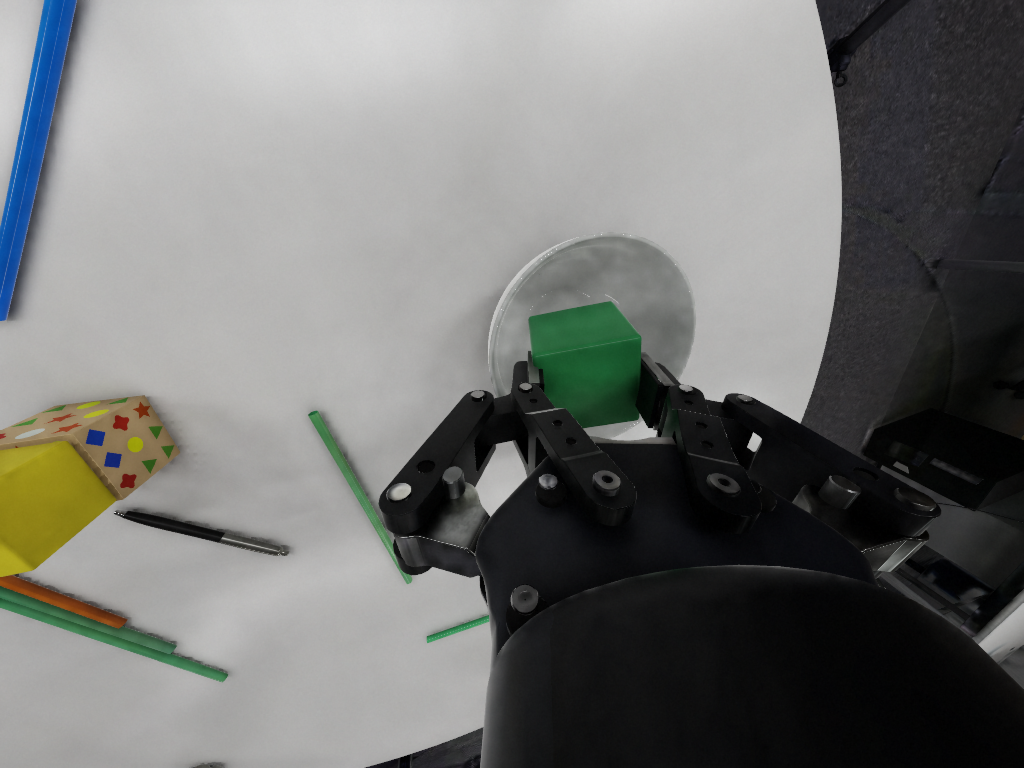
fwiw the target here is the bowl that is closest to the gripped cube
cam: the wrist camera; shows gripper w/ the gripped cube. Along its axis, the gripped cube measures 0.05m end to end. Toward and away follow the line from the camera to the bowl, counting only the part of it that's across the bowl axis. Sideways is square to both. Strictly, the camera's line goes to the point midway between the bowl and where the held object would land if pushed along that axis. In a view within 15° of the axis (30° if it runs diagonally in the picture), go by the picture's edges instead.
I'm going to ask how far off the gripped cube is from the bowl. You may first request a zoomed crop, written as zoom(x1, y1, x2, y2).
zoom(320, 100, 830, 610)
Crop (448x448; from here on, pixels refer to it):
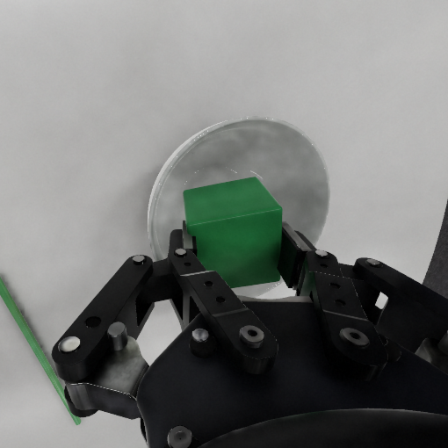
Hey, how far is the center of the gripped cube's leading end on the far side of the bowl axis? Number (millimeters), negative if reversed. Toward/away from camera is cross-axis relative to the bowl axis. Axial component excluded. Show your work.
Leading end at [222, 215], bowl at [243, 224]
Gap along the axis ≈ 12.0 mm
Pushed straight in, it lands at [215, 210]
Its miss has a component of 30.7 px to the near side
Scale that way ≈ 1.11 px/mm
Offset = 30.7 / 1.11 = 27.7 mm
Answer: -27.7
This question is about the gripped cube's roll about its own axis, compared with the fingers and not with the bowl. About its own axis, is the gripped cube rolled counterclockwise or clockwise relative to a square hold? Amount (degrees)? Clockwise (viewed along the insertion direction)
counterclockwise, 11°
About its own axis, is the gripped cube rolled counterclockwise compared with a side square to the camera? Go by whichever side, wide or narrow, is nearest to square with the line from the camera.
no
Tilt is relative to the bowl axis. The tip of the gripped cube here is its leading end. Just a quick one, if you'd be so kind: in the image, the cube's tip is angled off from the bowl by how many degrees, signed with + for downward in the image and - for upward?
-14°
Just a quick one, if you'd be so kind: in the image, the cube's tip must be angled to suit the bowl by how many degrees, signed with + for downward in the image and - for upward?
+14°
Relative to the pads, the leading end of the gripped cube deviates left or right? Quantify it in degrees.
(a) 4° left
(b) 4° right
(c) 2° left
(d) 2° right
c
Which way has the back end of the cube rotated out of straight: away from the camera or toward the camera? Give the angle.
Toward the camera, 7°
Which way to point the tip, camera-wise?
Toward the camera.
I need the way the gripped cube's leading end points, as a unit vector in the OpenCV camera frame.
[0.00, -0.54, 0.84]
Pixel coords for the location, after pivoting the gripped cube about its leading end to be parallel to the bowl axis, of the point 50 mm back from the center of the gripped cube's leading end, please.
[259, 243]
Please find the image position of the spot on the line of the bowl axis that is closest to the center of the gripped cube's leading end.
[251, 229]
